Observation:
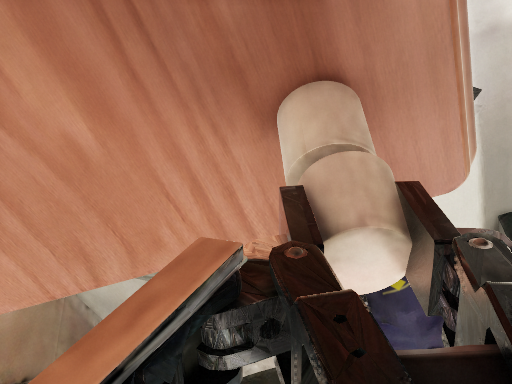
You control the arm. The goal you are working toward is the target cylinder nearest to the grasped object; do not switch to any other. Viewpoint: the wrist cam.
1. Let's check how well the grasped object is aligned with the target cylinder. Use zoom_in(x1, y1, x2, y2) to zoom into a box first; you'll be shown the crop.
zoom_in(250, 100, 470, 320)
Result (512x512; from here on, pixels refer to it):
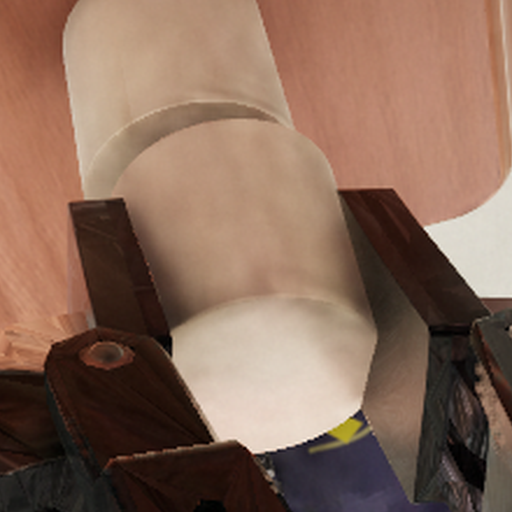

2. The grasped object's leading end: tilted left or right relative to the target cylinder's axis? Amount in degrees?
0.8 deg right

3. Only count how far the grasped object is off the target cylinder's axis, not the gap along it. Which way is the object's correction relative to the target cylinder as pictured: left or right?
Left

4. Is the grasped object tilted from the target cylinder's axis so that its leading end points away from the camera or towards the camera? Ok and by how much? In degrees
2.8 deg away
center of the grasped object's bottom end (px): [220, 202]
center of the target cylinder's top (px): [192, 182]
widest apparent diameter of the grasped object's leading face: 228 px
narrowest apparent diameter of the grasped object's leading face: 156 px
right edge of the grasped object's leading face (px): [333, 175]
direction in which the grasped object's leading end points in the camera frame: [-0.06, -0.70, 0.71]
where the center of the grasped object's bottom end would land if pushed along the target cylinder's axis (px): [214, 177]
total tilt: 2.9 deg
